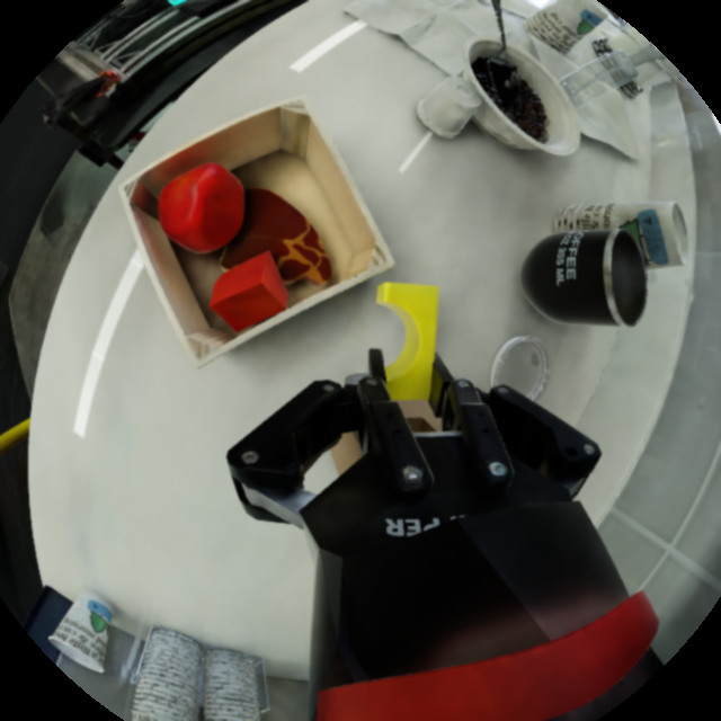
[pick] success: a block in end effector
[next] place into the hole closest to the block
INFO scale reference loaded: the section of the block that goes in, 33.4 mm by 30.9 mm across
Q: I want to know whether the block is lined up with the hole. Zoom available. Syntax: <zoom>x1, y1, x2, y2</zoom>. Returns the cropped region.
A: <zoom>280, 250, 510, 480</zoom>
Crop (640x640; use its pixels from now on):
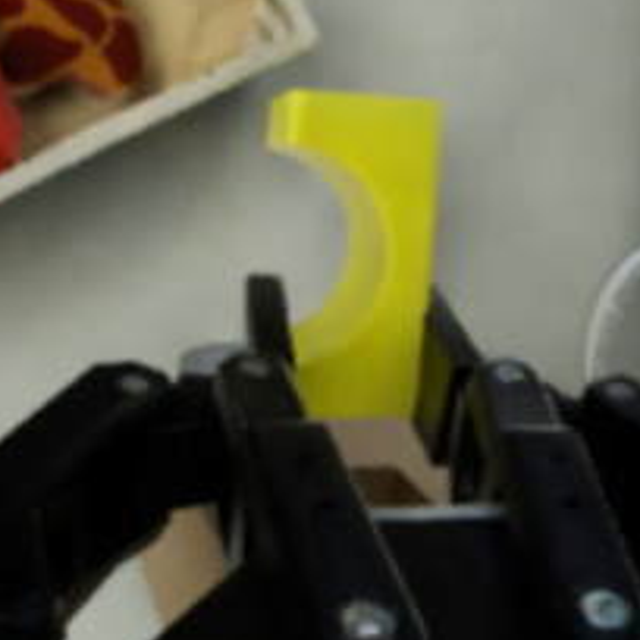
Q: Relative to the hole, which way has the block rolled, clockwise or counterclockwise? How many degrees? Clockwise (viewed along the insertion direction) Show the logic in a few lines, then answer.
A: Across its leading end, its midline runs from (263, 395) to (405, 399)
Matched to the hole, that would run from (266, 399) to (401, 395)
So it's rolled about 11° clockwise
Answer: clockwise, 11°
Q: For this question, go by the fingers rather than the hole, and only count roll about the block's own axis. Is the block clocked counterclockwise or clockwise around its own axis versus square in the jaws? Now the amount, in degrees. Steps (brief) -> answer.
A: Across its leading end, its midline runs from (263, 395) to (405, 399)
Square in the fingers, that would run from (263, 395) to (406, 399)
So it's rolled about 2° counterclockwise
Answer: counterclockwise, 2°
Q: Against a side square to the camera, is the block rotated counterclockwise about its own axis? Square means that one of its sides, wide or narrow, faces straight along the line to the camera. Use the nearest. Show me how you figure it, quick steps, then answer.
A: Across its leading end, its midline runs from (263, 395) to (405, 399)
Square to the camera, that would run from (263, 391) to (408, 403)
So it's rolled about 12° counterclockwise
Answer: yes
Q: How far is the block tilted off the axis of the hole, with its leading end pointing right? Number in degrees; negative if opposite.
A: 1
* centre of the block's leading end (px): (335, 397)
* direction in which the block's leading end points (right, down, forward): [-0.05, 0.99, 0.15]
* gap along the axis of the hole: 22.3 mm
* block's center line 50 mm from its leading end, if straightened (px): (358, 157)
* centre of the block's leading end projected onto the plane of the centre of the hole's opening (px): (324, 495)
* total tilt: 2°
